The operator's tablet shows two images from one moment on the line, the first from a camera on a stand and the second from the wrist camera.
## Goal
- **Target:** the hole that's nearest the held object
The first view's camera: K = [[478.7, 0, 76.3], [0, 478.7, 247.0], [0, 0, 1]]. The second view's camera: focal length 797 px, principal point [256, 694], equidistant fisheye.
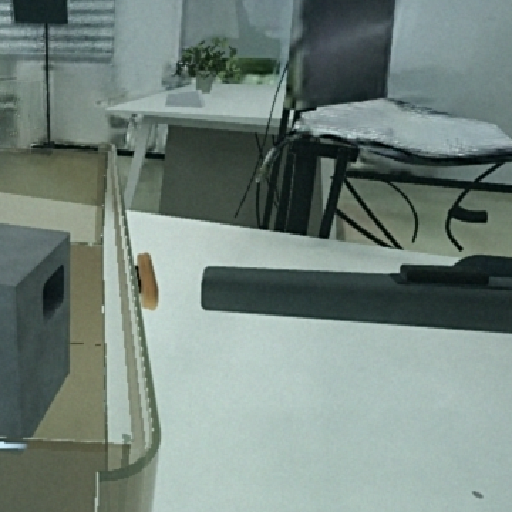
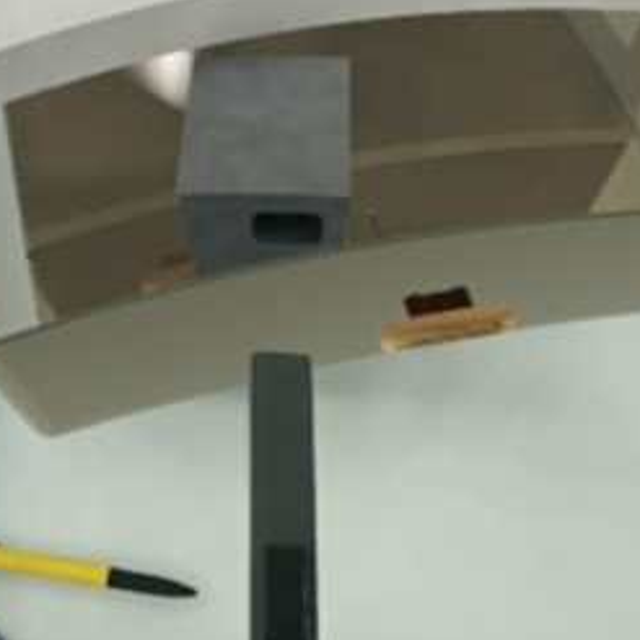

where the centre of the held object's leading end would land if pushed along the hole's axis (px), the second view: [286, 206]
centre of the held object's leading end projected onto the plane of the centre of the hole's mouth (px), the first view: [53, 264]
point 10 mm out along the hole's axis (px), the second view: [285, 261]

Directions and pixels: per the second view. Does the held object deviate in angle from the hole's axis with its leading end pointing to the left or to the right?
left
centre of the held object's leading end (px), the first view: [200, 287]

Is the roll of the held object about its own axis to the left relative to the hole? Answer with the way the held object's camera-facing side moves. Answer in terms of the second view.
no
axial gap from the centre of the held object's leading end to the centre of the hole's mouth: 41.8 mm
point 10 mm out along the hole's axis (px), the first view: [85, 299]
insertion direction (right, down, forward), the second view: [0.05, -1.00, 0.03]
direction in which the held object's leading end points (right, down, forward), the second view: [0.00, -0.99, 0.11]

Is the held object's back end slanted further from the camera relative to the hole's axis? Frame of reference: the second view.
no

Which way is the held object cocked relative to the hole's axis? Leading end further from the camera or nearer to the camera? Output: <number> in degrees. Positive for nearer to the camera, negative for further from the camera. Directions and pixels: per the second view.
-5
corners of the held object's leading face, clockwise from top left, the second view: [250, 347], [312, 350], [307, 370], [248, 368]
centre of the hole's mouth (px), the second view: [287, 228]

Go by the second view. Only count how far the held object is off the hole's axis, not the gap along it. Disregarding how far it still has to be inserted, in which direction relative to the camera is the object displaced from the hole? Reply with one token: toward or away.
toward

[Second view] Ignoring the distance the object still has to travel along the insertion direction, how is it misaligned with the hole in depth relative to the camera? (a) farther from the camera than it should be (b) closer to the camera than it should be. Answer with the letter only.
b
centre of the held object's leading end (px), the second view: [279, 359]
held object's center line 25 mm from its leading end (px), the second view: [280, 464]
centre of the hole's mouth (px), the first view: [53, 293]
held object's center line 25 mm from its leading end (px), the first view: [304, 293]

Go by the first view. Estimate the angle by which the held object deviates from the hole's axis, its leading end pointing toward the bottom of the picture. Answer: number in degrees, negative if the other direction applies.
+6

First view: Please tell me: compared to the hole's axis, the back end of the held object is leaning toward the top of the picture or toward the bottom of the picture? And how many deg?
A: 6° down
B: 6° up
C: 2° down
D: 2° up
B
